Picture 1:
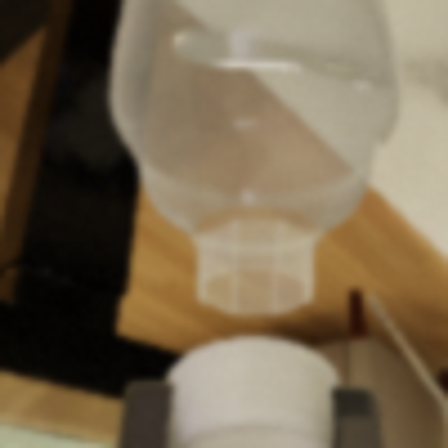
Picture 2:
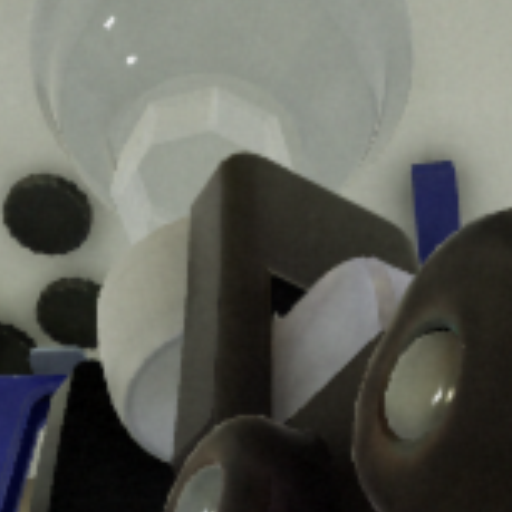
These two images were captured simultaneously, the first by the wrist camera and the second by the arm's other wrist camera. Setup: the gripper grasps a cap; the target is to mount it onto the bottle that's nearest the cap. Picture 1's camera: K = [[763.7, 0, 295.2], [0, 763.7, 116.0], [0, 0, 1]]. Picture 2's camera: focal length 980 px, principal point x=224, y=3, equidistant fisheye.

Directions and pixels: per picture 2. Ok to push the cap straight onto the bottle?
No. Swing the cap's tail end 11° left and 5° towards the camera, pivoting on its leading end. Move the cap 0.41 cm left and 0.16 cm towards the camera. Then guide it straight on.
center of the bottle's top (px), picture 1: x=255, y=292
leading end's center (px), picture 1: x=252, y=386
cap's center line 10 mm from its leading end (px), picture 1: x=252, y=444
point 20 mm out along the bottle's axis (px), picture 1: x=253, y=402
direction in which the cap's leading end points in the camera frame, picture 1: [-0.03, -0.64, 0.76]
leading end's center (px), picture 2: x=228, y=308
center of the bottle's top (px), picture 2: x=202, y=201
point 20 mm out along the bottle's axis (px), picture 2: x=190, y=301
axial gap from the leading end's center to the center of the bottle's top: 1.86 cm
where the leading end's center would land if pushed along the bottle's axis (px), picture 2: x=234, y=215
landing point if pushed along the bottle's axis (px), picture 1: x=254, y=281
